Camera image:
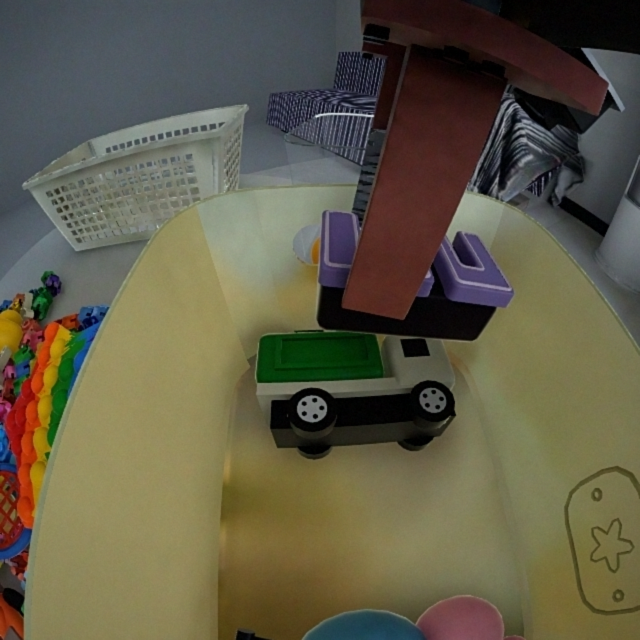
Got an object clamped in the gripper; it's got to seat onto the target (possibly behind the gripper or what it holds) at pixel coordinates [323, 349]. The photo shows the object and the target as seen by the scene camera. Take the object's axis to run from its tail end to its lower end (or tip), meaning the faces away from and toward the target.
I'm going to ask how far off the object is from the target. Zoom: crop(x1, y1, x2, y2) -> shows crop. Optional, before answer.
crop(180, 130, 550, 500)
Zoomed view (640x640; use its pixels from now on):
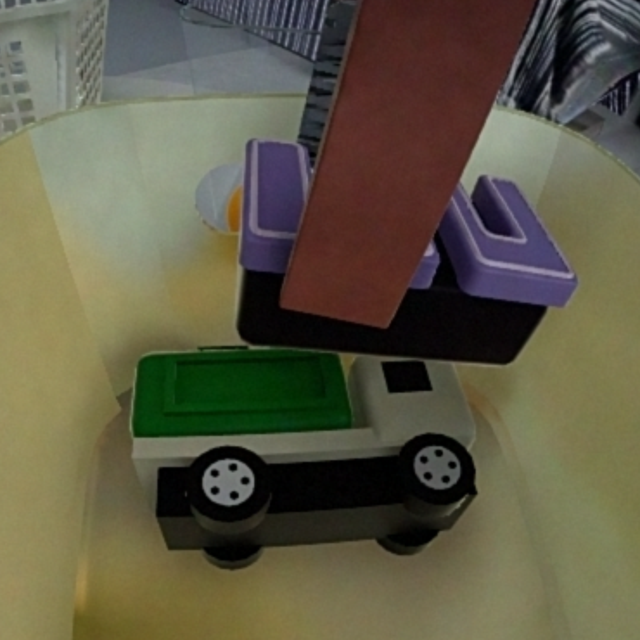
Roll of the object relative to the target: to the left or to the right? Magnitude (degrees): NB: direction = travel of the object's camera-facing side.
left, 3.9°
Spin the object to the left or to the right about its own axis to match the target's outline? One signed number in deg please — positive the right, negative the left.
3.9
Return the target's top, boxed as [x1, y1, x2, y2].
[161, 347, 338, 413]
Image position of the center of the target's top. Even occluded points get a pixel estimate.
[248, 379]
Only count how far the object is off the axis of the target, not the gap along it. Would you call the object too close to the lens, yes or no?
No
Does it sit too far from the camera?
Yes.
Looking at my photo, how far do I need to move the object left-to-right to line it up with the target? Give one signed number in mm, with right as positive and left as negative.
-28.5 mm
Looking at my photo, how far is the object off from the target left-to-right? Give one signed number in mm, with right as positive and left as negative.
+28.5 mm
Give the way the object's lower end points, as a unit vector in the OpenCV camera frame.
[-0.10, 0.70, 0.71]
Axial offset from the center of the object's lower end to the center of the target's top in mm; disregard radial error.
26.3 mm
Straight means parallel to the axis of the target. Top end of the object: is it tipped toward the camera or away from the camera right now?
away
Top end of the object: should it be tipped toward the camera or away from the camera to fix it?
toward
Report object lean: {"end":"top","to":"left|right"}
{"end":"top","to":"right"}
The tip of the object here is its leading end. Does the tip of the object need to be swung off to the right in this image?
Yes.
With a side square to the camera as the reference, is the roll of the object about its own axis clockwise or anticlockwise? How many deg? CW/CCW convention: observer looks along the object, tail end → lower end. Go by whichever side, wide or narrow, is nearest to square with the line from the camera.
anticlockwise, 21.6°
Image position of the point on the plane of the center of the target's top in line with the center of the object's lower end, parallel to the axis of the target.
[356, 374]
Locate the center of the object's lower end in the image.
[372, 304]
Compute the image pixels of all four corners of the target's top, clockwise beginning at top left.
[165, 353], [327, 347], [338, 406], [161, 413]
